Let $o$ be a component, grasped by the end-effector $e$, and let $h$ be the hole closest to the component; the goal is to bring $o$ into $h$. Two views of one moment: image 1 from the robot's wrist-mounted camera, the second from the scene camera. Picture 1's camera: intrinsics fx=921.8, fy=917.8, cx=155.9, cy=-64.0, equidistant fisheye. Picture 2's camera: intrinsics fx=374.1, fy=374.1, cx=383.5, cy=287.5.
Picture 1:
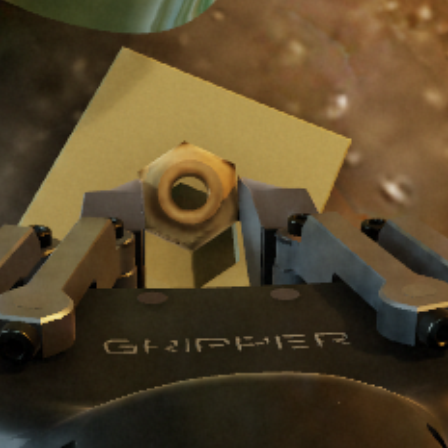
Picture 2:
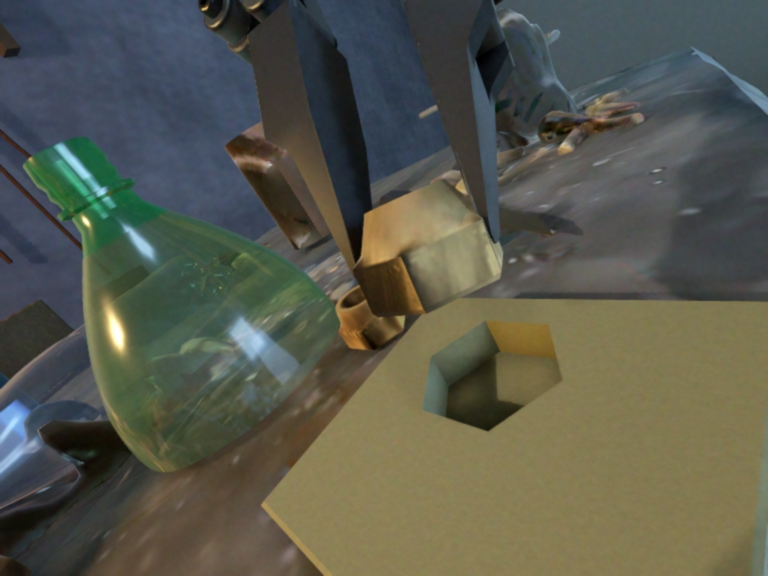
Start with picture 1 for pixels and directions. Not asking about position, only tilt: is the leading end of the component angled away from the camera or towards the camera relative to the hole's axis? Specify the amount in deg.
14.3° away
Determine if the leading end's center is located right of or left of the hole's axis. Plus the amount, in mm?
0.5 mm left
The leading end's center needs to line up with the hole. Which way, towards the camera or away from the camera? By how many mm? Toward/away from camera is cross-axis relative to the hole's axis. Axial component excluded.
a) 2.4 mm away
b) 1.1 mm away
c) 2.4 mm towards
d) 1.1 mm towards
c
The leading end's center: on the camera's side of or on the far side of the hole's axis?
far side
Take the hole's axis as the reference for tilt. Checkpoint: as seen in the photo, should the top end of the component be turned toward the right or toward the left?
left
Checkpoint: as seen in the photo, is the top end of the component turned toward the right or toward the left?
right
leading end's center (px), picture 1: (187, 199)
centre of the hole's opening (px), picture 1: (185, 237)
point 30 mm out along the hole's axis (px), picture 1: (189, 200)
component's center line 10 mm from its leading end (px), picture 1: (188, 195)
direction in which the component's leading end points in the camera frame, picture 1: [-0.01, 0.39, 0.92]
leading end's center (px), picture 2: (441, 287)
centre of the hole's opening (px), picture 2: (486, 366)
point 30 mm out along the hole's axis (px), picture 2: (427, 253)
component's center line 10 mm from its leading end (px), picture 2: (421, 239)
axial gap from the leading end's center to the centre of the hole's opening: 23.6 mm
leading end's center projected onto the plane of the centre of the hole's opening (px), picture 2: (487, 374)
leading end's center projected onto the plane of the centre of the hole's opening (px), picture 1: (184, 229)
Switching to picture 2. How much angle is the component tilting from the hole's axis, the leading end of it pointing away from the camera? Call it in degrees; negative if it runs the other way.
-13.5
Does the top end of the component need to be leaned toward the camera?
Yes
